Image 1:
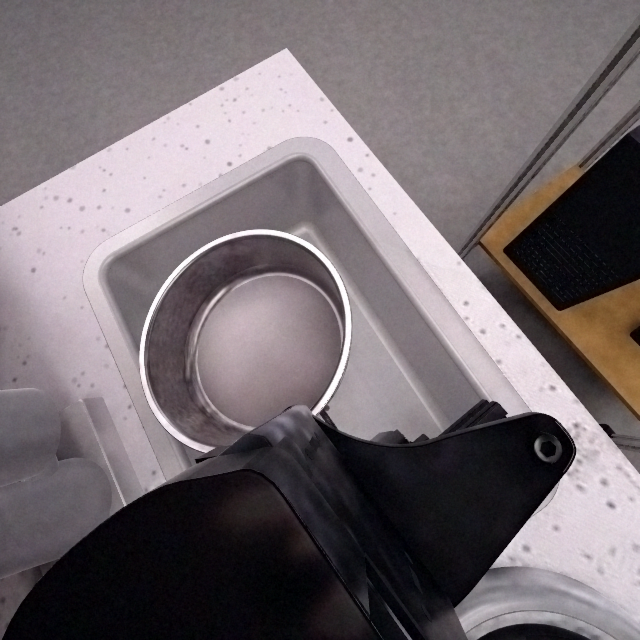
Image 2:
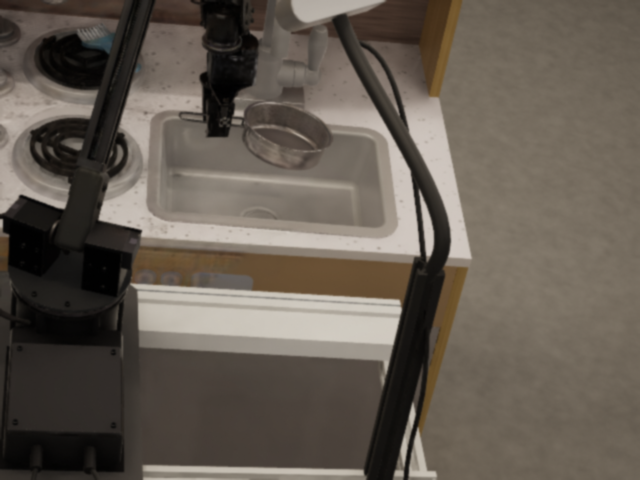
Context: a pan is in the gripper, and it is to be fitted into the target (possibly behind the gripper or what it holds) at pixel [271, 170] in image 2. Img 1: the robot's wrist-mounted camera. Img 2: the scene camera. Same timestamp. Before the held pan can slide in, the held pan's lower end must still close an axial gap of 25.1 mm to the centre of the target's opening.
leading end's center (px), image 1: [265, 346]
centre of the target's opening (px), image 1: [290, 356]
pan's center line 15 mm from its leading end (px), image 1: [252, 339]
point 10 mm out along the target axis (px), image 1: [287, 354]
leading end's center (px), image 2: [280, 149]
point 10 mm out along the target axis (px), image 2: [273, 163]
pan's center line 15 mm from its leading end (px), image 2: [284, 137]
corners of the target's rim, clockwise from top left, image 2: [162, 115], [375, 134], [387, 228], [158, 210]
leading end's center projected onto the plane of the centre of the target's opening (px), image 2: [277, 167]
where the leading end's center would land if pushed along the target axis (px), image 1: [275, 353]
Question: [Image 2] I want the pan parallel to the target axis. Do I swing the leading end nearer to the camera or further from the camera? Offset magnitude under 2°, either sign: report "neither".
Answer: further
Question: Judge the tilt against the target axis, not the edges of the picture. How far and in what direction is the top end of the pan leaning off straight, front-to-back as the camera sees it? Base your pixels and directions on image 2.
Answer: 9° away from the camera
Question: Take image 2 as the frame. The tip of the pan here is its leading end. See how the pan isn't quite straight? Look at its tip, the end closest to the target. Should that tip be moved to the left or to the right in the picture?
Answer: Right
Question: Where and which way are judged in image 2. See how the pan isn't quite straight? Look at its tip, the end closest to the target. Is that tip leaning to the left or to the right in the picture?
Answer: Left
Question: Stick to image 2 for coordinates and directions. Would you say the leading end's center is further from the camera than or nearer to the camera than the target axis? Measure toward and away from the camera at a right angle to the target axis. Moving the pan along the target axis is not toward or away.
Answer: further
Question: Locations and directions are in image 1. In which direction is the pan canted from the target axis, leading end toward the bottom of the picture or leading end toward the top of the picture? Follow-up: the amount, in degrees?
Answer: 4° down
